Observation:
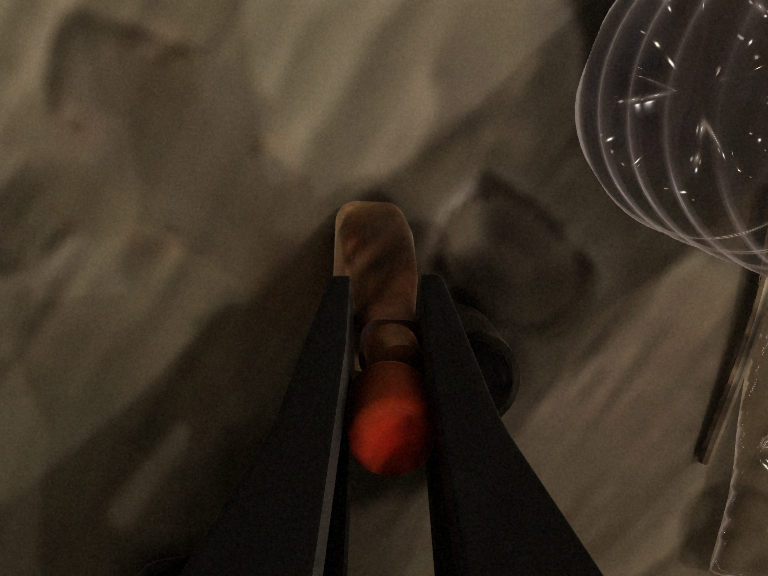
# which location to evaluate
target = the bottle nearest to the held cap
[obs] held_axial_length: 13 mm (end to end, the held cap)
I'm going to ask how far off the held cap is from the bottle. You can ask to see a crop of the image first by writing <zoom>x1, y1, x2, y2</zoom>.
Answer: <zoom>280, 300, 440, 460</zoom>
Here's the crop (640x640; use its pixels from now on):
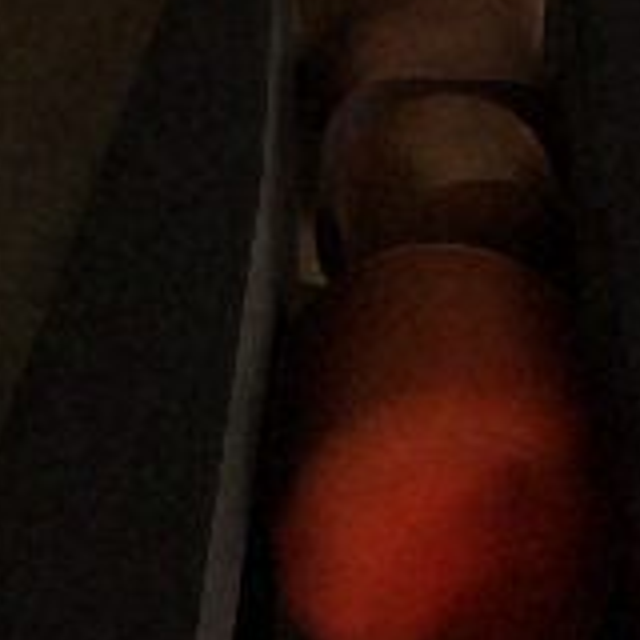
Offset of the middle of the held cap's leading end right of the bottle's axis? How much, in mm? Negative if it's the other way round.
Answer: -2.5
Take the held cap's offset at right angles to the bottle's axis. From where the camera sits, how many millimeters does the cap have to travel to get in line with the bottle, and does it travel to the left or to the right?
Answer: 2.5 mm, to the right
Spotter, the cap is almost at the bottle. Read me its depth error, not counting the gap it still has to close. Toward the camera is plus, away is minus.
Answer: -1.9 mm
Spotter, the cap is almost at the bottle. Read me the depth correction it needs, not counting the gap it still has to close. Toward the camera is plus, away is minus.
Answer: +1.9 mm
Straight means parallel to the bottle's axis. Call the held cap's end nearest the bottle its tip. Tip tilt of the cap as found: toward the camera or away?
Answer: As found, the tip is tilted 2° away from the camera.
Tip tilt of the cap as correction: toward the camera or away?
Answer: As correction, the tip should be tilted 2° toward the camera.
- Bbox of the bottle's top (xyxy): [355, 178, 591, 397]
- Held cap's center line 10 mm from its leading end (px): (444, 513)
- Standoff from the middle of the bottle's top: 3.0 mm
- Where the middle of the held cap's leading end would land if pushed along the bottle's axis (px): (426, 350)
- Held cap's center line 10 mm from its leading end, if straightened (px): (471, 514)
